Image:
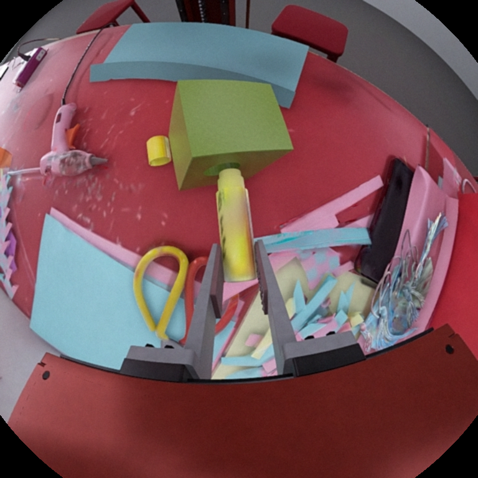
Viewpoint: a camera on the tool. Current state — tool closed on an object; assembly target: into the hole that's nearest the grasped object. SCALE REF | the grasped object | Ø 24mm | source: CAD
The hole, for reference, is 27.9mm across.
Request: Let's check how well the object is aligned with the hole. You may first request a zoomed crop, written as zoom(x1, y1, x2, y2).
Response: zoom(170, 150, 310, 290)
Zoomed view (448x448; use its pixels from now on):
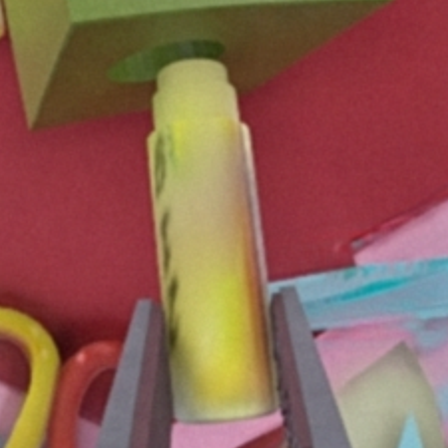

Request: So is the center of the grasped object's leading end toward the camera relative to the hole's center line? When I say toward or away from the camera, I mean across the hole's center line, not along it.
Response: no

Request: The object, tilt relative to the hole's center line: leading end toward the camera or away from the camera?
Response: away

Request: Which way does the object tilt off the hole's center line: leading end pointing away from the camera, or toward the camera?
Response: away

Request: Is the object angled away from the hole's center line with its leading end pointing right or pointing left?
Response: right

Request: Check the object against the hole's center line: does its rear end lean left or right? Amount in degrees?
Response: 7° left

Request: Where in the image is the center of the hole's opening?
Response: (166, 62)

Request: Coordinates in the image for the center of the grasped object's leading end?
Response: (191, 75)

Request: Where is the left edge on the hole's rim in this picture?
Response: (108, 77)

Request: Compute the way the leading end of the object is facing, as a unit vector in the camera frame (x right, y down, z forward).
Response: [-0.11, -0.99, 0.13]

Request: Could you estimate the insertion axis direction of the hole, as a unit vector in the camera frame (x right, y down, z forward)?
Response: [-0.24, -0.97, -0.08]

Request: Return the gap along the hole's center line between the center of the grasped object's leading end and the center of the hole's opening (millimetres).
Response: 2.3

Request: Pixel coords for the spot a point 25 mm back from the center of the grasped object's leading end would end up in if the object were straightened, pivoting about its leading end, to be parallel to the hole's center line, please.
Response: (215, 172)

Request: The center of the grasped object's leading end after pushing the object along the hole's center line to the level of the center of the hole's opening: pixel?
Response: (189, 66)
